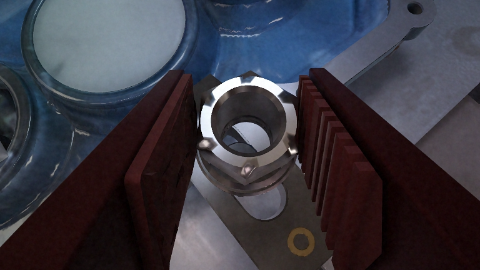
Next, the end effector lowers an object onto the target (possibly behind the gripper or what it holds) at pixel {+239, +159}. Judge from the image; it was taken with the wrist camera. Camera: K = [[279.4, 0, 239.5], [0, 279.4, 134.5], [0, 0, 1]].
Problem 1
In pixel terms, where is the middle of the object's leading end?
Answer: (246, 144)
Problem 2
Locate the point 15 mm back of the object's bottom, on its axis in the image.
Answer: (247, 131)
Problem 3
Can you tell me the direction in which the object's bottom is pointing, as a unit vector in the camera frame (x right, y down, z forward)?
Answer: [0.00, 0.27, 0.96]
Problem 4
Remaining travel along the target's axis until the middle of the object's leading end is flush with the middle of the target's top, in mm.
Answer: Unclear when looking along the axis: about 10 to 21 mm. A look from the side would settle it.
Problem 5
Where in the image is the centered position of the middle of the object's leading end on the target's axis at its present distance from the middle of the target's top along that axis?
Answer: (239, 152)
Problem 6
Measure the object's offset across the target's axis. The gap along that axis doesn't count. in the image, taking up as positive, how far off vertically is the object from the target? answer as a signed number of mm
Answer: +2.3 mm
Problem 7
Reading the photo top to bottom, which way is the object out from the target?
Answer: Toward the top
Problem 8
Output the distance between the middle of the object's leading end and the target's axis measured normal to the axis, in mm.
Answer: 3.2 mm
